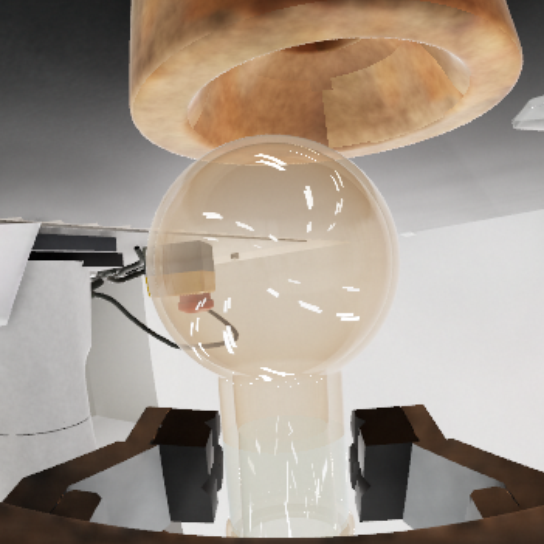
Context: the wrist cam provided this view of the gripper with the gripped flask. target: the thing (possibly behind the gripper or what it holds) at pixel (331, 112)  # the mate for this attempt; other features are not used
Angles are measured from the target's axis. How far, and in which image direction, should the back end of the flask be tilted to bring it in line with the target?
4° to the right
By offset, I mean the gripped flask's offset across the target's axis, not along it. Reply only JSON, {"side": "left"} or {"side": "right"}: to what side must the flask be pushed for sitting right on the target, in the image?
{"side": "right"}
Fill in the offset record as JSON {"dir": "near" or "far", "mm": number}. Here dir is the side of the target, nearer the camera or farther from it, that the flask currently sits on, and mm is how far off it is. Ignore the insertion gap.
{"dir": "far", "mm": 2}
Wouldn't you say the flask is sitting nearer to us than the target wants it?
No
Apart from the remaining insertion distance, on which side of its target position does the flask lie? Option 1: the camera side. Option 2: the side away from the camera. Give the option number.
2
